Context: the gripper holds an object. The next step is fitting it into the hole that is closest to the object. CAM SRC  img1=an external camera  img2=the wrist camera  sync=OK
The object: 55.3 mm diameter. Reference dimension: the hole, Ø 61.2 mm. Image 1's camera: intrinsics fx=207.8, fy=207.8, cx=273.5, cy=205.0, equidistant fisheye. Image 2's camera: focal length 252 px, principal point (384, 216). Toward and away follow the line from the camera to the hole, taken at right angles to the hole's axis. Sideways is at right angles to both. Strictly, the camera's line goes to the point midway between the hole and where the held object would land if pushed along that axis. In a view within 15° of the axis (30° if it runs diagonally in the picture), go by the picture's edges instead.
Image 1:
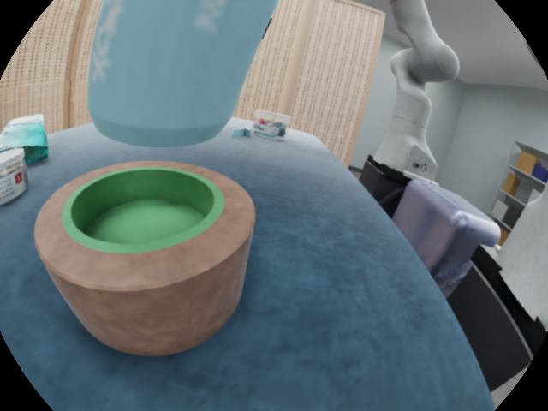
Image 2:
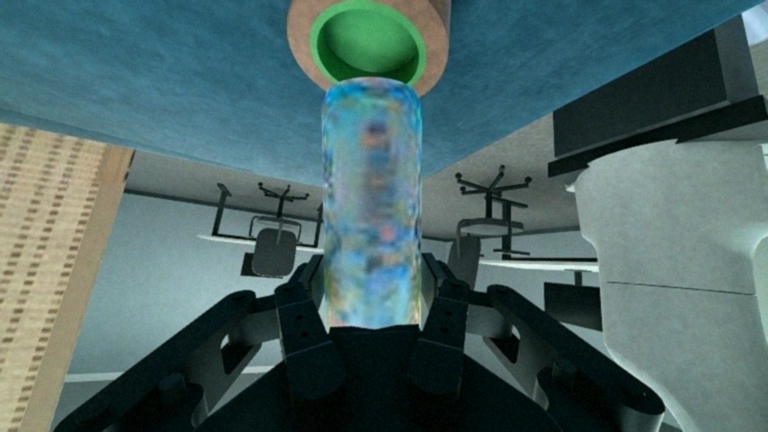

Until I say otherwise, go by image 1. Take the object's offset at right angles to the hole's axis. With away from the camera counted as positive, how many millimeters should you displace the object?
-4.1 mm
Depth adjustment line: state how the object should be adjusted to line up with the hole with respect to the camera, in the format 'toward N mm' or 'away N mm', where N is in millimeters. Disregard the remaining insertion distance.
toward 4.1 mm
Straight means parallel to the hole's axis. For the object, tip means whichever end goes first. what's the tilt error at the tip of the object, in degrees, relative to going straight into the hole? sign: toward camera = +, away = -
-15.5°
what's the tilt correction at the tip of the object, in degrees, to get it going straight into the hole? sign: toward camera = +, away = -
+15.5°
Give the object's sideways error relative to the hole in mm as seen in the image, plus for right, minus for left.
+6.9 mm
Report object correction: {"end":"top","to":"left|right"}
{"end":"top","to":"left"}
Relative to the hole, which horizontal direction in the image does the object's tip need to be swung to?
Right
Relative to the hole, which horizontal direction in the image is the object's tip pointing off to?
Left
